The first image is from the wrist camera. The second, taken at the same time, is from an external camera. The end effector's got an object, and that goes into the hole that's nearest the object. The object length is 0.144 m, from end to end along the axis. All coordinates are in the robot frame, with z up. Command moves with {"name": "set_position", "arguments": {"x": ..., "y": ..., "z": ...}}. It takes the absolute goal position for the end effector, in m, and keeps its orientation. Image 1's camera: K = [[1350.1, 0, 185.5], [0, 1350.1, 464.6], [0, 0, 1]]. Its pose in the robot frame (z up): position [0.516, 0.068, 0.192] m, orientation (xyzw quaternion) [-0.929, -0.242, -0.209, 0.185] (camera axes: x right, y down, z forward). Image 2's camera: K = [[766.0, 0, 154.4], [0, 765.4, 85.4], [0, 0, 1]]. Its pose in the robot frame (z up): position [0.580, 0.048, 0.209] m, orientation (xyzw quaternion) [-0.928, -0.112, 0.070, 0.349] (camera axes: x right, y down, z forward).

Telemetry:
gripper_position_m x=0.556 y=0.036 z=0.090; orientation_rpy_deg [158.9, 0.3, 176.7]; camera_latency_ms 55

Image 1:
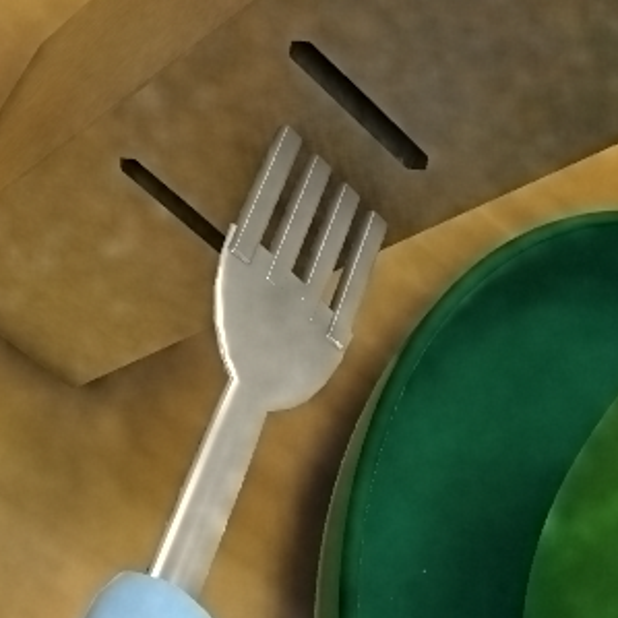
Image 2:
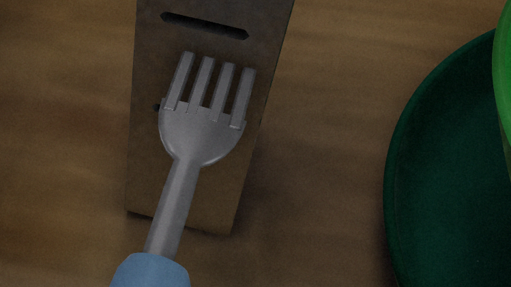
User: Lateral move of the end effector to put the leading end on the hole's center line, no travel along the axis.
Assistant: {"name": "set_position", "arguments": {"x": 0.552, "y": 0.036, "z": 0.099}}
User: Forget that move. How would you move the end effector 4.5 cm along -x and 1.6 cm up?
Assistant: {"name": "set_position", "arguments": {"x": 0.511, "y": 0.036, "z": 0.106}}
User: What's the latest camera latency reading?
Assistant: 55 ms
